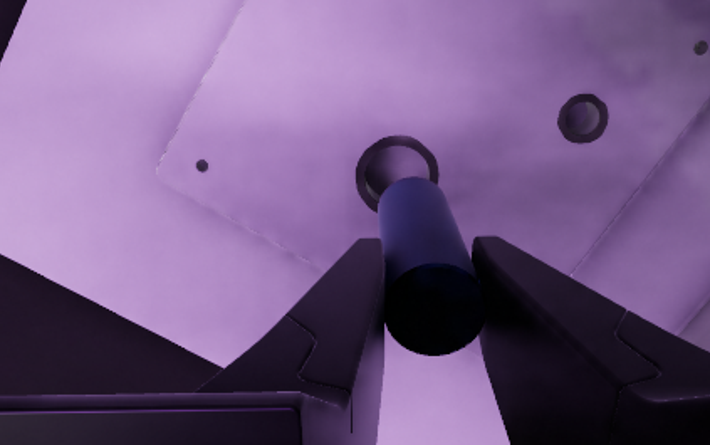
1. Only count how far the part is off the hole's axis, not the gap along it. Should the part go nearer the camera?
Yes

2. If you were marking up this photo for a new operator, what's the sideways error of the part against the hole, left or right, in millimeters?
Right, 2.0 mm

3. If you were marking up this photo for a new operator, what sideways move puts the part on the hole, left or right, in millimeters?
Left, 2.0 mm
